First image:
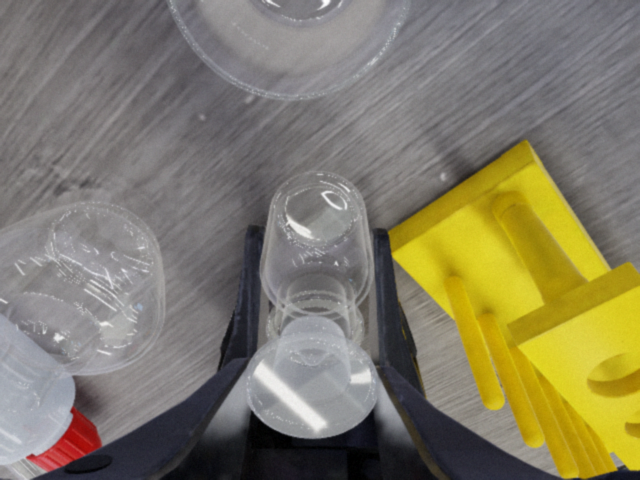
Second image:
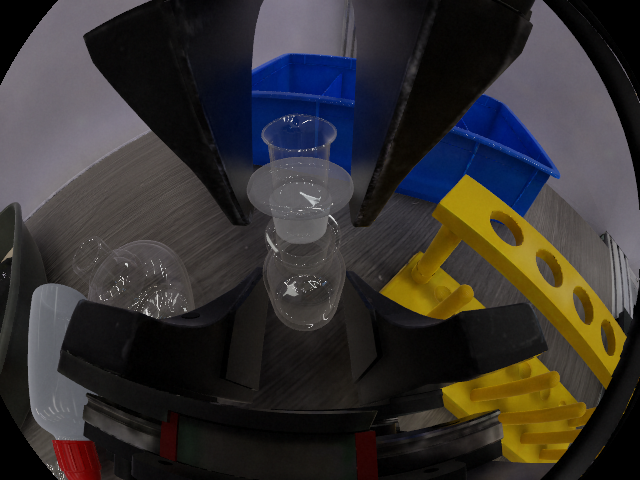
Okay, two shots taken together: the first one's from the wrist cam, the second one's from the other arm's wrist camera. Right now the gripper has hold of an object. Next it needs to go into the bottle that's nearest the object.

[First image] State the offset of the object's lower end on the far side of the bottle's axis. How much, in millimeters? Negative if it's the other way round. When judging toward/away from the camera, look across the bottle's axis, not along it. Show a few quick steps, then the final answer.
The first image: leading end at (312, 342), bottle at (315, 334)
The second image: leading end at (300, 225), bottle at (302, 232)
Let g be the gap along the axis, d the offset away from the first image's camera, and s the offset to the right in the first image
s ≈ -0.7 mm
In the first image it looks 2.6 mm out along the axis: 0.72 g + 0.69 d = 2.6
In the second image it looks 2.8 mm out along the axis: 0.61 g - 0.79 d - 0.05 s = 2.8
Solving: g = 4.0 mm, d = -0.4 mm
So: -0.4
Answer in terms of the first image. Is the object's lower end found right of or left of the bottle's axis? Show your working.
Leading end at (312, 342), bottle at (315, 334)
Gap along the axis ≈ 4.0 mm
Pushed straight in, it lands at (313, 333)
Its miss has a component of 2.1 px left
Scale that way ≈ 2.99 px/mm
Offset = 2.1 / 2.99 = 0.7 mm
So: Left
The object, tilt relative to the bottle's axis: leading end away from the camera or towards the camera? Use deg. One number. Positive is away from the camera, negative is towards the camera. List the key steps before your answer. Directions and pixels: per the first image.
If it were straight, the object would be seen about 47° from end-on
It's seen about 38° from end-on
Its back end leans 47 - 38 = 9° towards the camera, so its leading end points away from the camera
So: 9
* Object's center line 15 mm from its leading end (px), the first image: (311, 373)
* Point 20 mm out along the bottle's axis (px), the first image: (314, 383)
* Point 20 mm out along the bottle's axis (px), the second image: (301, 198)
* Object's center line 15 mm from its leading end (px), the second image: (300, 195)
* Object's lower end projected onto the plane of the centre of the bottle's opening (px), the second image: (301, 231)
